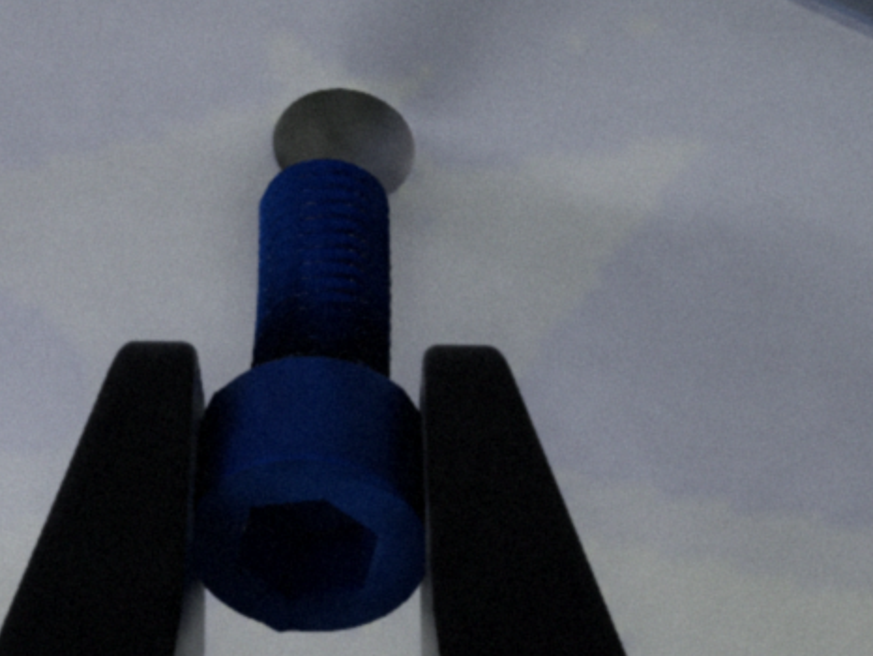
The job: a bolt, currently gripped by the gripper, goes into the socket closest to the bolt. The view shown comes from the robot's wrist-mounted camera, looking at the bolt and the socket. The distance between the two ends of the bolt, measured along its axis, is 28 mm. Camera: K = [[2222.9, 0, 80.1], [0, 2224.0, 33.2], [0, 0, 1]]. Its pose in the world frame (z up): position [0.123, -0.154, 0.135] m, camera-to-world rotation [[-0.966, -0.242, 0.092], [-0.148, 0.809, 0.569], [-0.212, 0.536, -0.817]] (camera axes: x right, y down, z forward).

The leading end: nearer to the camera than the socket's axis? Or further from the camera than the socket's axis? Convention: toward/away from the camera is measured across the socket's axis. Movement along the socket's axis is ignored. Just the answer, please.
Nearer
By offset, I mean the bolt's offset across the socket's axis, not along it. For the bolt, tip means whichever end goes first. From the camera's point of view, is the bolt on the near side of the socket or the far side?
The near side.
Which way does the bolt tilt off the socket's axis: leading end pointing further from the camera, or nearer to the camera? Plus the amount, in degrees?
1 degree nearer
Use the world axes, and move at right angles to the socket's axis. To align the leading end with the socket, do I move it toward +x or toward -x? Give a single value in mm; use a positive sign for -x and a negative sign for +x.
0.5
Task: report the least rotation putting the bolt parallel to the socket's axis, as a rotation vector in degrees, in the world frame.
[0, 6, 0]
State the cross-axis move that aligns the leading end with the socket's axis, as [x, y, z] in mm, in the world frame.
[-0.5, 0.6, 0.0]
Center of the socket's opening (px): [343, 148]
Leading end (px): [324, 203]
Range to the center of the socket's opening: 14.2 cm
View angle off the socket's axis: 36 degrees
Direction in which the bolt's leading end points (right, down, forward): [0.12, -0.56, 0.82]
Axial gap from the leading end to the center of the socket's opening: 6.8 mm
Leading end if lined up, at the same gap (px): [330, 213]
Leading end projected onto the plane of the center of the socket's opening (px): [337, 139]
